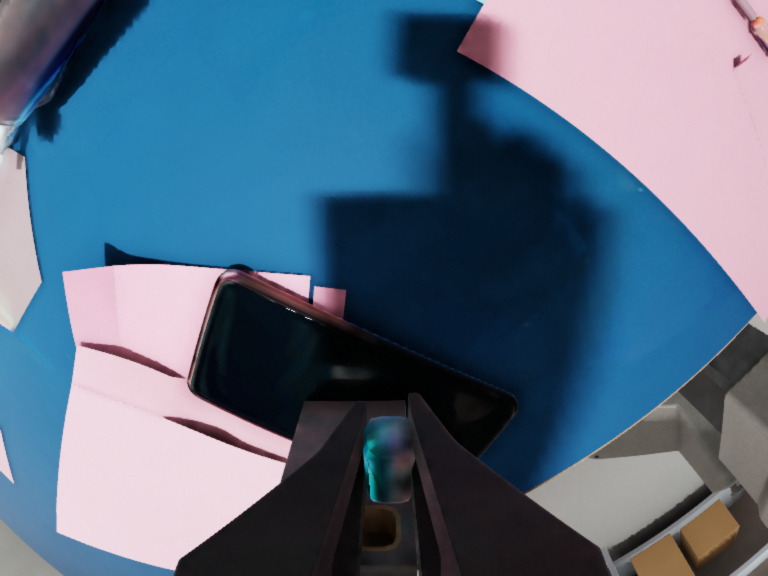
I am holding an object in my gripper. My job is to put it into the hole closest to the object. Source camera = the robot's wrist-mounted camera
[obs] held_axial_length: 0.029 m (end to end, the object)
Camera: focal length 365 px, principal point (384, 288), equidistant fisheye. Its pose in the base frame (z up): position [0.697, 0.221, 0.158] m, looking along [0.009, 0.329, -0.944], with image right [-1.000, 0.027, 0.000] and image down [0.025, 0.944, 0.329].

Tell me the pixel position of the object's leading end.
(390, 489)

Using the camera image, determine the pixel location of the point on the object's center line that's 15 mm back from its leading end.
(390, 460)

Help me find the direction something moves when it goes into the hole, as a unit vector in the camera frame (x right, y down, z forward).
[0.03, 0.94, 0.33]

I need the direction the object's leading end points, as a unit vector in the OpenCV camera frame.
[0.02, 0.92, 0.40]

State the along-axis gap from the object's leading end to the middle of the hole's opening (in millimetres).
15.4

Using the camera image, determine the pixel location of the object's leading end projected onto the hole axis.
(371, 501)

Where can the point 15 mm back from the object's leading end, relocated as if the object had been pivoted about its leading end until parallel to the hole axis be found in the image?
(389, 457)

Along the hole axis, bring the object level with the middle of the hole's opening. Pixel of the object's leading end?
(391, 515)

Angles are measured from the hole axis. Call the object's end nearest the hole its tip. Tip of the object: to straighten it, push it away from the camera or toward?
Toward

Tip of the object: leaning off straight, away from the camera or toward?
Away

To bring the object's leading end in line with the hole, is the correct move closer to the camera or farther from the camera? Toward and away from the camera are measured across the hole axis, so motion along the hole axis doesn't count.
closer

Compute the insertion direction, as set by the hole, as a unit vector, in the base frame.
[0.00, 1.00, 0.00]

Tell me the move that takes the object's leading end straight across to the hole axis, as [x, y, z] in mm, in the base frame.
[6.0, 0.0, 5.1]

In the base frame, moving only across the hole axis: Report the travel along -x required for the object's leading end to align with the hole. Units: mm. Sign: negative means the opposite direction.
-6.0

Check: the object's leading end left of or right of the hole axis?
right
